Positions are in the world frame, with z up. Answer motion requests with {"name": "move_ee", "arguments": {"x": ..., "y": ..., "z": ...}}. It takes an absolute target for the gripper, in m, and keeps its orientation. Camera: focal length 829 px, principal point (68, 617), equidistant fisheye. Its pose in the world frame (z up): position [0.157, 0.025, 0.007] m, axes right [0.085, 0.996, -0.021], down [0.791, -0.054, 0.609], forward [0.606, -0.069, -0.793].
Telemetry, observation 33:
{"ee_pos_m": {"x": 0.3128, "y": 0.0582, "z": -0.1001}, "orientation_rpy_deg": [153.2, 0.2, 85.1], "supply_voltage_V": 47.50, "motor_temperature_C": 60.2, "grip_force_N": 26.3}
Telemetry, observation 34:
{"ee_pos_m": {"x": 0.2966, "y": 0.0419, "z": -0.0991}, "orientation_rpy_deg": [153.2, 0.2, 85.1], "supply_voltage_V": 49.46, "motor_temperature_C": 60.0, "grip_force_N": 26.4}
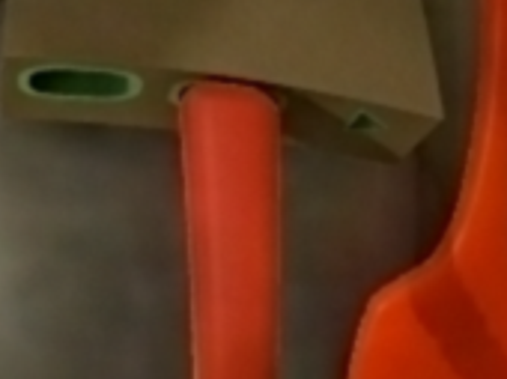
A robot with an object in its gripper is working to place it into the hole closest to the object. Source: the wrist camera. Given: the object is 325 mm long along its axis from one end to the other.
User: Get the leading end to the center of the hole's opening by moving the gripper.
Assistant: {"name": "move_ee", "arguments": {"x": 0.2991, "y": 0.0430, "z": -0.1064}}
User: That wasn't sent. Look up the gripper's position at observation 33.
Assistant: {"x": 0.3128, "y": 0.0582, "z": -0.1001}
